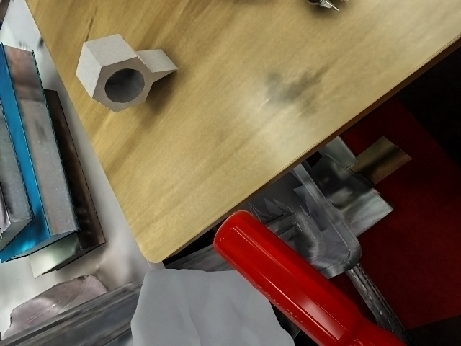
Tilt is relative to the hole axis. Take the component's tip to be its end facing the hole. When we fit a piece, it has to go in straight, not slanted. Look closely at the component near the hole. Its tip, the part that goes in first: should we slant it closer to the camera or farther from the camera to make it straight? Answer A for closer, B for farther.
B
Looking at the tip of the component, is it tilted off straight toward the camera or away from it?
Toward
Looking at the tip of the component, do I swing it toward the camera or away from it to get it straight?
Away
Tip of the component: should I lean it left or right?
Right.
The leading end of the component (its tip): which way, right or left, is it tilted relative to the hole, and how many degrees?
Left, 12°
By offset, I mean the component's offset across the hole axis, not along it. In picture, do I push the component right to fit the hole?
Yes
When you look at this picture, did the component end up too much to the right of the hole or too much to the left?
left
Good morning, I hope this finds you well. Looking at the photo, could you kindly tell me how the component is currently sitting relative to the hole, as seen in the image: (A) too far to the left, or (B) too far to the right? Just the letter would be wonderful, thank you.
A
